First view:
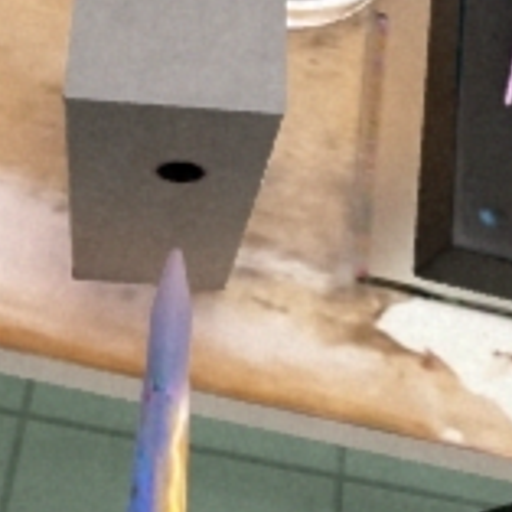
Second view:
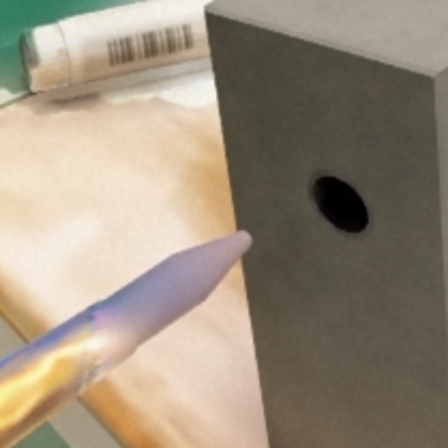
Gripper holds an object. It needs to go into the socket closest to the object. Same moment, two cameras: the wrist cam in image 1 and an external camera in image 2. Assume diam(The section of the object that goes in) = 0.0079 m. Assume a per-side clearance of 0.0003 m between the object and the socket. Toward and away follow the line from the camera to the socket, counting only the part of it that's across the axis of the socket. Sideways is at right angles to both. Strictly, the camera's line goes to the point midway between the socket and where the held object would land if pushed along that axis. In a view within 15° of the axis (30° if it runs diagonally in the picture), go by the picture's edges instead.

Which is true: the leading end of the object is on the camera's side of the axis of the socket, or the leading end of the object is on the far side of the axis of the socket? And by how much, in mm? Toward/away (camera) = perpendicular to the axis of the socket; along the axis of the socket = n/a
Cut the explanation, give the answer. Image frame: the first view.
Camera's side, 4.6 mm
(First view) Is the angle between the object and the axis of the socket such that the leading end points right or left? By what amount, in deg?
Right, 1°
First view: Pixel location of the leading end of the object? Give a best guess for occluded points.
[175, 251]
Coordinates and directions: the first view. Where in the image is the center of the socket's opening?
[180, 172]
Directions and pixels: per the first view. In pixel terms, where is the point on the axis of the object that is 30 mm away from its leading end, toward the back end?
[162, 438]
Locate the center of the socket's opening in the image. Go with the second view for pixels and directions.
[340, 204]
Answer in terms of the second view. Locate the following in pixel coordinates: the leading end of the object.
[246, 237]
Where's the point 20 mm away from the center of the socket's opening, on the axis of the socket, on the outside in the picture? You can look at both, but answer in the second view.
[232, 282]
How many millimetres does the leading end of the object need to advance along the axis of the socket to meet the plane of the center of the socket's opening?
16.5 mm
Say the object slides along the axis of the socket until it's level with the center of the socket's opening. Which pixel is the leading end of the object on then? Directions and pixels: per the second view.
[335, 174]
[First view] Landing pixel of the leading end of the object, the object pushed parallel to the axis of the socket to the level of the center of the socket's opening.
[180, 160]
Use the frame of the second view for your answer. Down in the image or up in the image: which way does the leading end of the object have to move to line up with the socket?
Down
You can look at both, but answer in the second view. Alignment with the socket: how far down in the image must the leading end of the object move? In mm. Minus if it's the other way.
+3.4
